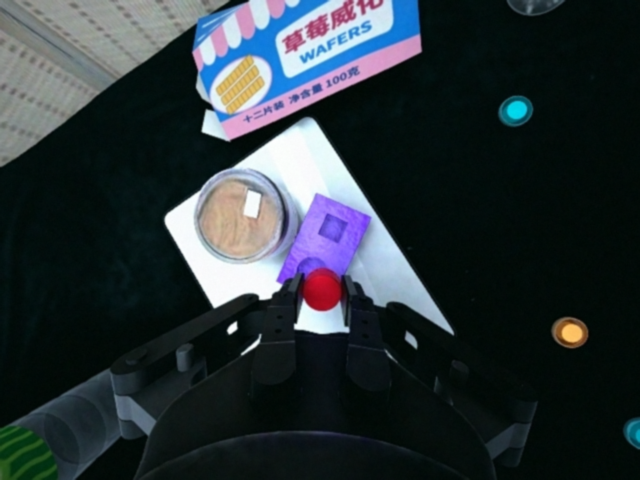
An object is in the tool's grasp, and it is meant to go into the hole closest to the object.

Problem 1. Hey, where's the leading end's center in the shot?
[322, 285]

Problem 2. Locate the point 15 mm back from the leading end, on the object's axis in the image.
[322, 294]

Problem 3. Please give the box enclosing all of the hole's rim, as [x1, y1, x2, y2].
[296, 256, 328, 289]

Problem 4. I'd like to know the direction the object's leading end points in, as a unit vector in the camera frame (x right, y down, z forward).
[0.03, -0.18, 0.98]

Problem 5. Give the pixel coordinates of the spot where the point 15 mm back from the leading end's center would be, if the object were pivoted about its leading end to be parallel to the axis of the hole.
[320, 290]

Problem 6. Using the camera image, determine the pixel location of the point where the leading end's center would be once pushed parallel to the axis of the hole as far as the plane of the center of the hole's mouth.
[326, 276]

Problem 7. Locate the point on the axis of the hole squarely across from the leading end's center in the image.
[305, 281]

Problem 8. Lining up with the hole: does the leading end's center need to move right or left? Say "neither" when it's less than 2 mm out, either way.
left

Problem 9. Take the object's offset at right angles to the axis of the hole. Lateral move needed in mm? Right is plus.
-14.2 mm

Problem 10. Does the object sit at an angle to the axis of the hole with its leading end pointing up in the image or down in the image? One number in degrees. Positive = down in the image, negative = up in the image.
-10
